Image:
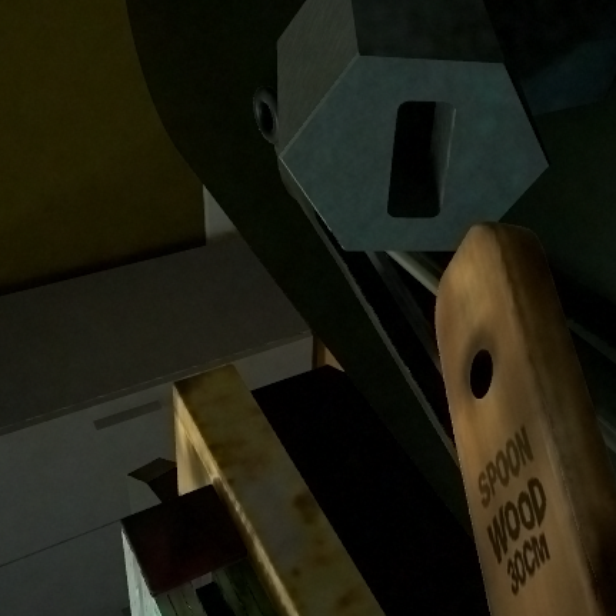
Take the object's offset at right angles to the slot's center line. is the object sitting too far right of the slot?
yes
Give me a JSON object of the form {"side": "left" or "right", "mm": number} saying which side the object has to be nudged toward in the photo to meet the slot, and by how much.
{"side": "left", "mm": 5.5}
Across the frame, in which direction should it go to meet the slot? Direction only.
left
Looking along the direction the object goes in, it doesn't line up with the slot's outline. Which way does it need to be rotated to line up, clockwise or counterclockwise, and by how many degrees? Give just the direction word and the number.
counterclockwise 15
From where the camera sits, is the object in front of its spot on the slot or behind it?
in front
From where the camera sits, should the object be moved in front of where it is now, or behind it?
behind
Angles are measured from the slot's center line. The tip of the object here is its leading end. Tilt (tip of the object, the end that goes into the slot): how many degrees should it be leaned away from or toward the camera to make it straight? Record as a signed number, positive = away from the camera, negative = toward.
7°
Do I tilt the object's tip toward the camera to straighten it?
No.
